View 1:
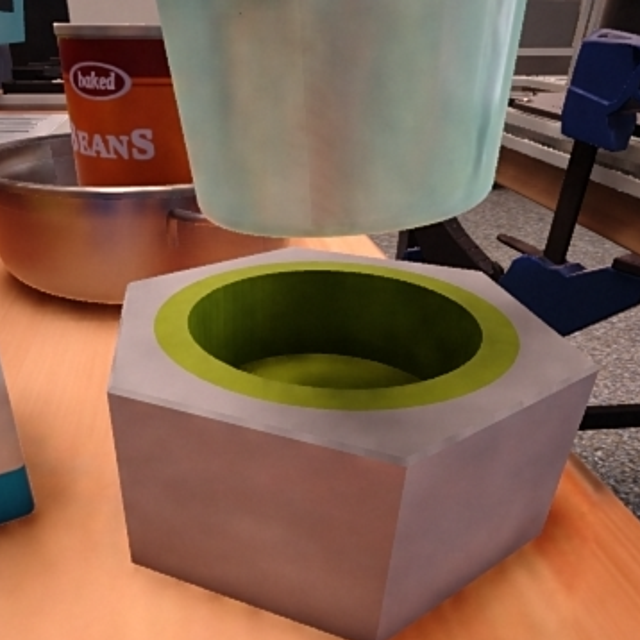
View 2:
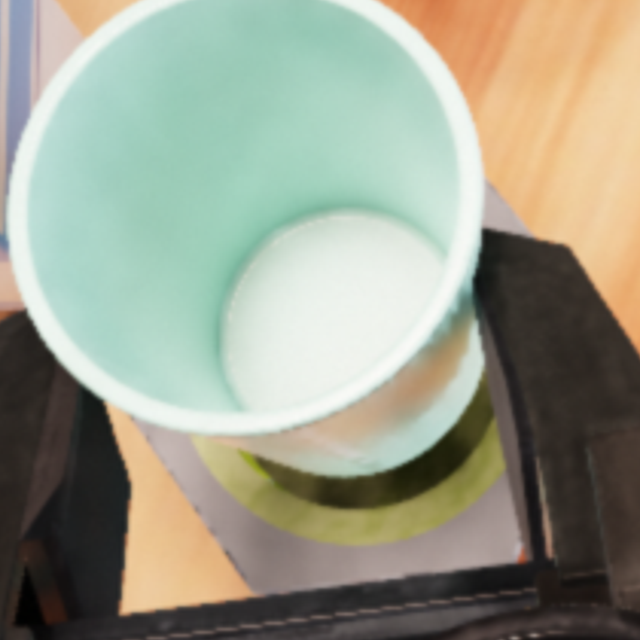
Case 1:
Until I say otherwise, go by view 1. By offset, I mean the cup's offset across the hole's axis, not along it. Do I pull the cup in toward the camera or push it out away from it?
Pull it in toward the camera, 0.8 mm.
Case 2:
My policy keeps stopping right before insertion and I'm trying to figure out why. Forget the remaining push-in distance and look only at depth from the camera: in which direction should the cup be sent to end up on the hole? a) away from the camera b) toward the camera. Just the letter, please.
b
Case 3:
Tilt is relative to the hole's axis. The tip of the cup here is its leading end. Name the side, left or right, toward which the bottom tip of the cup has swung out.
right
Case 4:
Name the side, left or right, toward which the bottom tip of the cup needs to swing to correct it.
left
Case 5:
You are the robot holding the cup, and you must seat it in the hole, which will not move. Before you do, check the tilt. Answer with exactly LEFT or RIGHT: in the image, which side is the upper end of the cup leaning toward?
LEFT
